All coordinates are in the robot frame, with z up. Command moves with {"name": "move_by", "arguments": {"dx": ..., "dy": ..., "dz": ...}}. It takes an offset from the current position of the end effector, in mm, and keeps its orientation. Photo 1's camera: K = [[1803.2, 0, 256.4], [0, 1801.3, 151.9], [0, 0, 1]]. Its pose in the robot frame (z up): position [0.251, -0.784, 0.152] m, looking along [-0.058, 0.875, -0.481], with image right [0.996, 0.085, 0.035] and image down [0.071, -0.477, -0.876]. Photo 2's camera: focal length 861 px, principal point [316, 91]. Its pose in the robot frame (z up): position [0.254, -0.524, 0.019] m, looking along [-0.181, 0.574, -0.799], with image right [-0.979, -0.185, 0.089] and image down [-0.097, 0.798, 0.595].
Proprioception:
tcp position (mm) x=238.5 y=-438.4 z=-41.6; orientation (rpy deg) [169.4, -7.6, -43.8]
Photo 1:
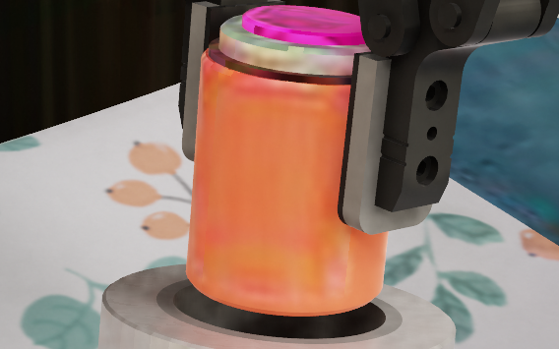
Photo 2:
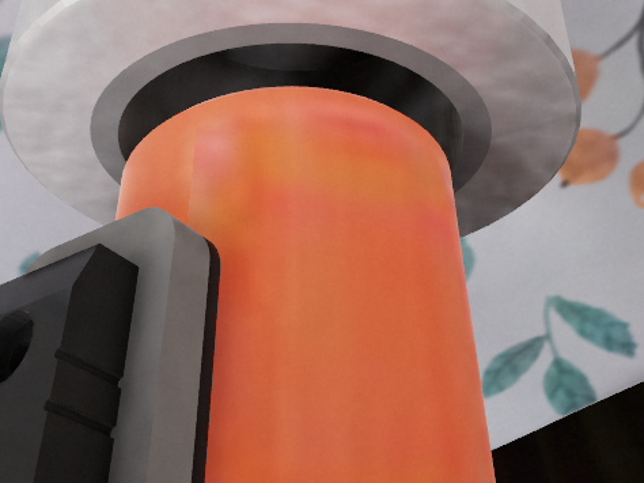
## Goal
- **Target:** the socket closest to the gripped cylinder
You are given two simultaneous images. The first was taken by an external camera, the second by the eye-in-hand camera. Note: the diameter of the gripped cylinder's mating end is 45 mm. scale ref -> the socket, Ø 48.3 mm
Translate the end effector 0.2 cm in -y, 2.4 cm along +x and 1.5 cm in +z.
{"name": "move_by", "arguments": {"dx": 24.0, "dy": -2.0, "dz": 15.0}}

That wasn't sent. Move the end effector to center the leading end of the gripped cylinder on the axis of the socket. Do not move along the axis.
{"name": "move_by", "arguments": {"dx": -0.5, "dy": -0.3, "dz": 0.1}}
